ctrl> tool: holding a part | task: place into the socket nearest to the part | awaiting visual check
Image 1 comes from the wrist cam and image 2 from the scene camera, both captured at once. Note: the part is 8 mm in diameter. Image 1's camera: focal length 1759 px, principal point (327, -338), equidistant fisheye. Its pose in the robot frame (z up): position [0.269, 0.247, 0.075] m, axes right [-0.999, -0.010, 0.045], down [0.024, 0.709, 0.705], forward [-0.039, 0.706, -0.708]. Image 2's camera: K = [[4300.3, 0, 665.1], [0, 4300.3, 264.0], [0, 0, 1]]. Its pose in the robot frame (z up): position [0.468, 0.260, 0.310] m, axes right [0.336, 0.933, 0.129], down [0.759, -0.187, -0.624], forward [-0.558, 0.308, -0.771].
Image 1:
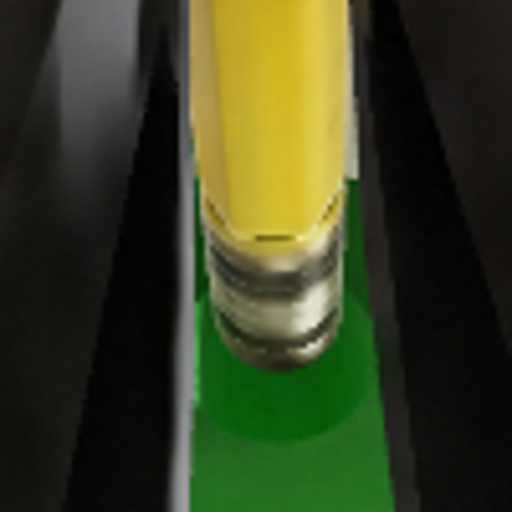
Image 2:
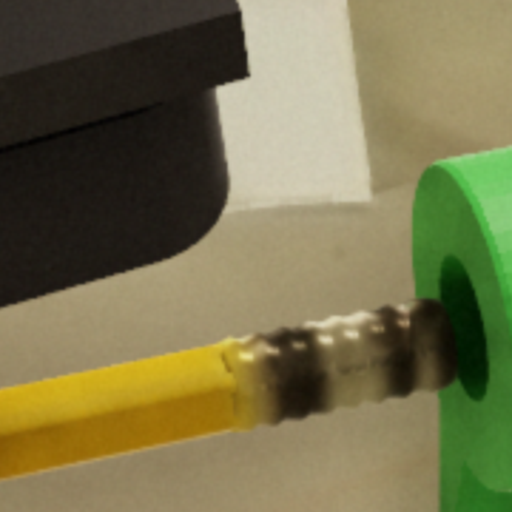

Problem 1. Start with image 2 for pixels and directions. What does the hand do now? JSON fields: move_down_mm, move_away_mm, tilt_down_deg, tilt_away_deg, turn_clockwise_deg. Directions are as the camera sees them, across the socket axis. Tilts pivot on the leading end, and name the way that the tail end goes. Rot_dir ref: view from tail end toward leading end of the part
{"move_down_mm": -0.8, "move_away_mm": -1.3, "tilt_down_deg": -1, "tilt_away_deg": 0, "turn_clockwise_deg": 0}
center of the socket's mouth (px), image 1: (277, 351)
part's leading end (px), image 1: (278, 321)
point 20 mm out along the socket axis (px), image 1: (272, 210)
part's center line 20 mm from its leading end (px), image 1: (270, 171)
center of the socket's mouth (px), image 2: (463, 327)
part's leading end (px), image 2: (444, 341)
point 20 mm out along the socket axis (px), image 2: (230, 375)
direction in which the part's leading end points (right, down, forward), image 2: [0.93, -0.20, 0.31]
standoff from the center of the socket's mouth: 1 mm
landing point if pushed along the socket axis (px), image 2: (461, 337)
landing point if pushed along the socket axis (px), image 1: (278, 330)
